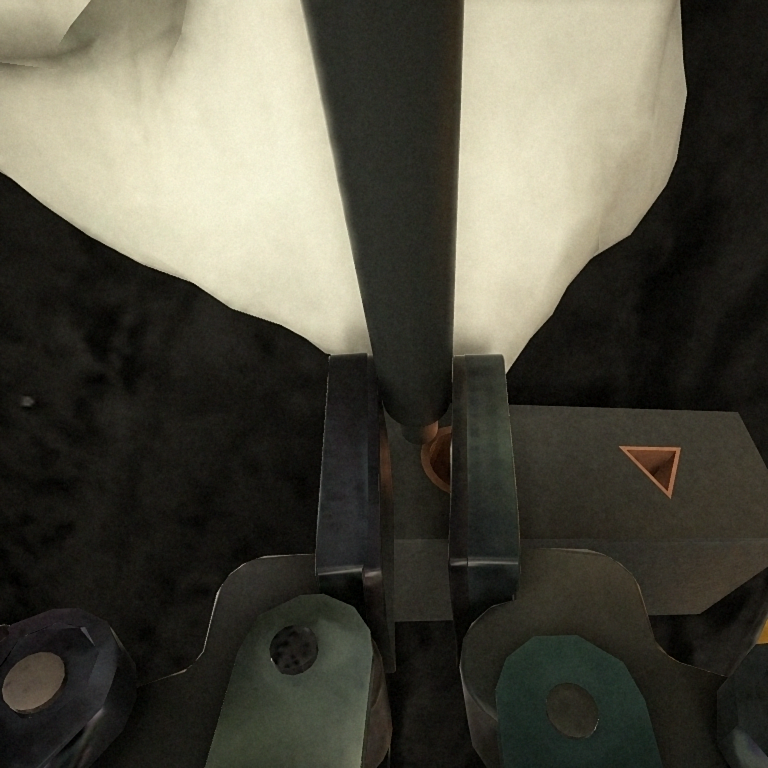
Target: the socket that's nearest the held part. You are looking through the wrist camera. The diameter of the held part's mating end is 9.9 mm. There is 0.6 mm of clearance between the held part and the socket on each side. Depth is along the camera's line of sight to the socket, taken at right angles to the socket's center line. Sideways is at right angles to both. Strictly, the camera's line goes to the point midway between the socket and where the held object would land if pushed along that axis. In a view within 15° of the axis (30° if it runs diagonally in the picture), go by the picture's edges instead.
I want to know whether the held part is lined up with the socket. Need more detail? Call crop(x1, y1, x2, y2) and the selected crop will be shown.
crop(280, 230, 590, 540)
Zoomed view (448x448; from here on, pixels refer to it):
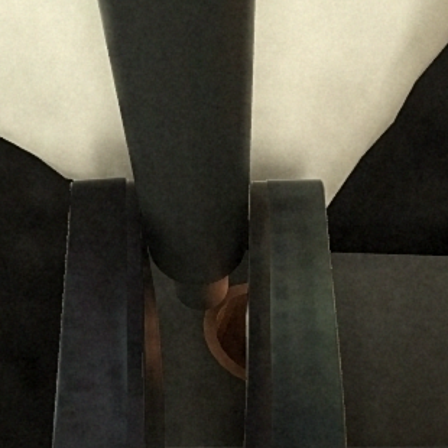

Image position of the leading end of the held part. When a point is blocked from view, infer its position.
(201, 285)

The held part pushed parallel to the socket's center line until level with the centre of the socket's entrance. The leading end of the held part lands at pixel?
(194, 305)

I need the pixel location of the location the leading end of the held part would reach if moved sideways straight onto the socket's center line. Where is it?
(272, 313)

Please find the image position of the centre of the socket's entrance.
(263, 332)

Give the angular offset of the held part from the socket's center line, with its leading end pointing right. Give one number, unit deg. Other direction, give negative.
+7

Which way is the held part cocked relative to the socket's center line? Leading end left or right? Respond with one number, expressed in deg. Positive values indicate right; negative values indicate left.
+7

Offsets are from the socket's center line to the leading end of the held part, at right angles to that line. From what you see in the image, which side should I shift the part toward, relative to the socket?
The right

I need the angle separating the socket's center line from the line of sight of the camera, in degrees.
36°

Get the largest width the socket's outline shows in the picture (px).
99 px

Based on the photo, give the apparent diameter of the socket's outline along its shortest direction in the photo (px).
79 px

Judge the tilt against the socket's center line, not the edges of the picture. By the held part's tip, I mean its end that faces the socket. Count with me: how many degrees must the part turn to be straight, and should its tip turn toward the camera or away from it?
18 degrees, toward the camera.

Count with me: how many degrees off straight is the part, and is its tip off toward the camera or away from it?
18 degrees, away from the camera.

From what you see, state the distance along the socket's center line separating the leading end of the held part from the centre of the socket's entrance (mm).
4.0 mm

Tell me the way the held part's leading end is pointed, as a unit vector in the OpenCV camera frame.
[0.08, 0.42, 0.90]

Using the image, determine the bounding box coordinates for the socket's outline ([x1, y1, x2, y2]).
[215, 292, 311, 375]

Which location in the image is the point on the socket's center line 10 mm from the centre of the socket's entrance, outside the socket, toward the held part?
(286, 281)
